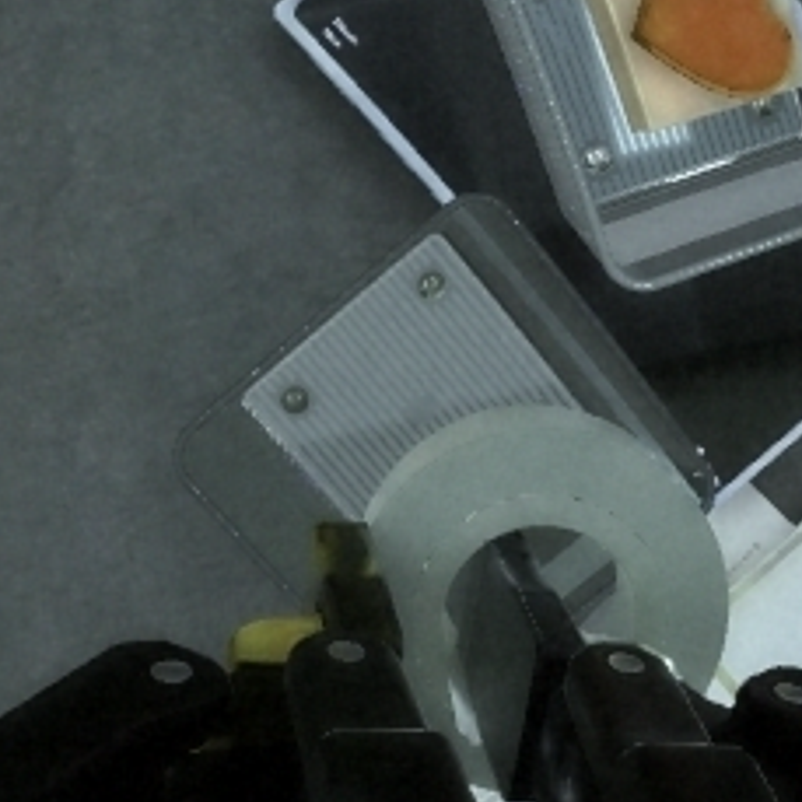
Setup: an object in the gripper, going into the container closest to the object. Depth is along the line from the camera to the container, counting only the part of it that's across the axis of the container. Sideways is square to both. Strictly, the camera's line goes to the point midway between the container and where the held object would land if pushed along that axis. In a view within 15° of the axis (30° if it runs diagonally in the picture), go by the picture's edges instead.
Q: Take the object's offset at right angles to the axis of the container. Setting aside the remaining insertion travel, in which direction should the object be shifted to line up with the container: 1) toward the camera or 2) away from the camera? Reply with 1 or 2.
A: 2
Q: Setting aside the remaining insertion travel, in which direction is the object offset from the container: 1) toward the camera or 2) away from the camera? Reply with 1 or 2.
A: 1
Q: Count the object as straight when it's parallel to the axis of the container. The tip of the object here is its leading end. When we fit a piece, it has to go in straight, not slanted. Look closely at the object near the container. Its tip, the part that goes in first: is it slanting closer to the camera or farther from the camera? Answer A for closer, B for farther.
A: B
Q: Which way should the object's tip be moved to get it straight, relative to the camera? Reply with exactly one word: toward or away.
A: toward
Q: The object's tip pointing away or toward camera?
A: away
